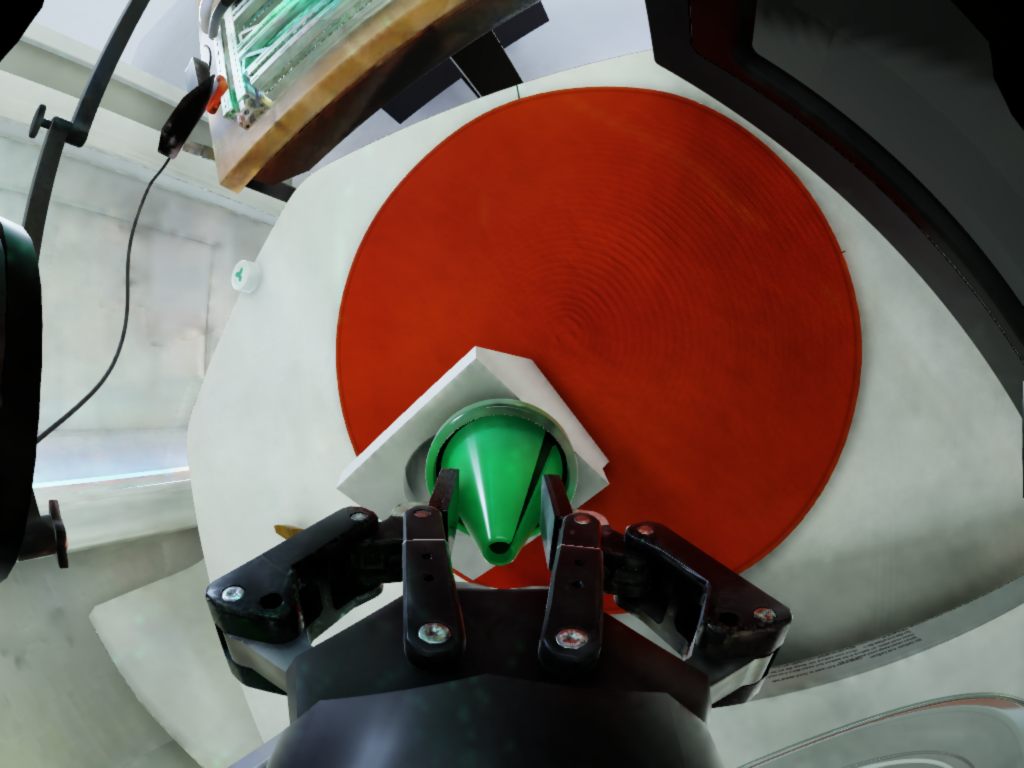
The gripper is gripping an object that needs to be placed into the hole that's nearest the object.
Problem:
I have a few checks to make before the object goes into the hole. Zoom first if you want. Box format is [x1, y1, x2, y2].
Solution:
[370, 280, 730, 640]
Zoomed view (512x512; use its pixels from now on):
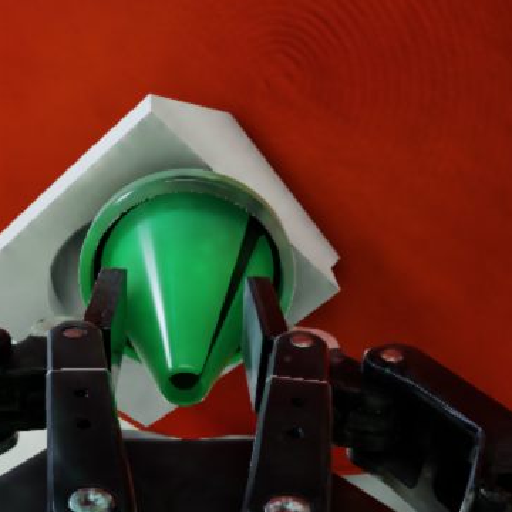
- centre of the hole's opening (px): x=147, y=293
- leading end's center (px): x=187, y=270
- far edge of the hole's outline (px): x=155, y=364
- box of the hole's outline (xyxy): [47, 207, 246, 364]
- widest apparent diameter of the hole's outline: 200 px
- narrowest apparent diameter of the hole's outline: 157 px
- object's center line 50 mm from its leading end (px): x=185, y=347
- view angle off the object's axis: 24°
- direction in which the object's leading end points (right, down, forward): [-0.01, -0.23, 0.97]
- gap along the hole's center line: 9 mm
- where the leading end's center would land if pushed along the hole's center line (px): x=185, y=255

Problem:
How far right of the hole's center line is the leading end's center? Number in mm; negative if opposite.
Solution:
14

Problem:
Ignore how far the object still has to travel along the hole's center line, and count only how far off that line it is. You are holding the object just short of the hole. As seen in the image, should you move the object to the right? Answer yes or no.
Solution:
No

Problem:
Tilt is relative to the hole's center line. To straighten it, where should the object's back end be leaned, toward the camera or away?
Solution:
It should be leaned away from the camera.

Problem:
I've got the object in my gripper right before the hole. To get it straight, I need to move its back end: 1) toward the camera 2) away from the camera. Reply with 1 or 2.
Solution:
2

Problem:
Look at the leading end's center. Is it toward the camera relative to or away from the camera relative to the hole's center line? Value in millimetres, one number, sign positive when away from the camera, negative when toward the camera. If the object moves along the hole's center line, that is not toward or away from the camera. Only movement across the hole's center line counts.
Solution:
-15

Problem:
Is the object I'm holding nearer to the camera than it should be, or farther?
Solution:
It's nearer than it should be.

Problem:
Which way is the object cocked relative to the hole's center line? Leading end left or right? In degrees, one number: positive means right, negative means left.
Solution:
5

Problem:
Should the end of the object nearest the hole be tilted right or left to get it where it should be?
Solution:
left
